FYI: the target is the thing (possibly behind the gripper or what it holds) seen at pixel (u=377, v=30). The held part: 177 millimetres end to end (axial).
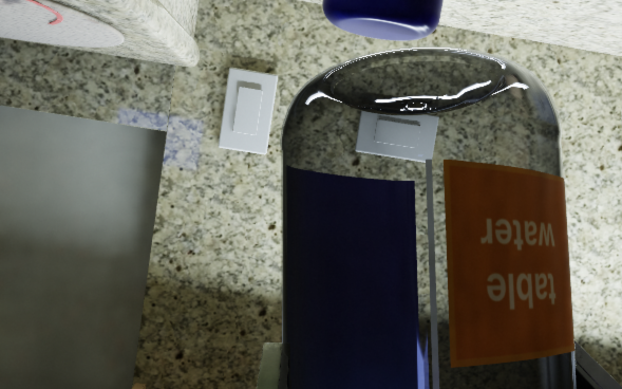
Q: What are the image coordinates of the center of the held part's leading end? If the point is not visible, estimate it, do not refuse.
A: (415, 82)
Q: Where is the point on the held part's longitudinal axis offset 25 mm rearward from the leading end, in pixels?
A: (418, 178)
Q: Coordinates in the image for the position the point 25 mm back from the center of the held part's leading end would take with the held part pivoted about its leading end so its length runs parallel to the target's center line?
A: (400, 178)
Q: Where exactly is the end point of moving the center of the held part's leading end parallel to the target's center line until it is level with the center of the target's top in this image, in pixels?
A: (423, 36)
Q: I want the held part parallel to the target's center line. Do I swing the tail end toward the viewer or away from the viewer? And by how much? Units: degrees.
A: 11° away
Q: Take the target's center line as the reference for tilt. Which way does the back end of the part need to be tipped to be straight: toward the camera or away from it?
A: The back end needs to be tipped away from the camera.
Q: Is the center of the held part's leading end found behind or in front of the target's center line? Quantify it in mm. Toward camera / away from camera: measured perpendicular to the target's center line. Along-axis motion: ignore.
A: 1 mm in front
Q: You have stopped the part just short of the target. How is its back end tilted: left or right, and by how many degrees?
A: Right, 10°
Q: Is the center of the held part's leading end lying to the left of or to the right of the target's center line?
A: right
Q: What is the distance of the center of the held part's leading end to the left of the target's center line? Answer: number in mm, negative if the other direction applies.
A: -12
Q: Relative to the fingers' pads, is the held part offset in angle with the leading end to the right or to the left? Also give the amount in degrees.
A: 0°
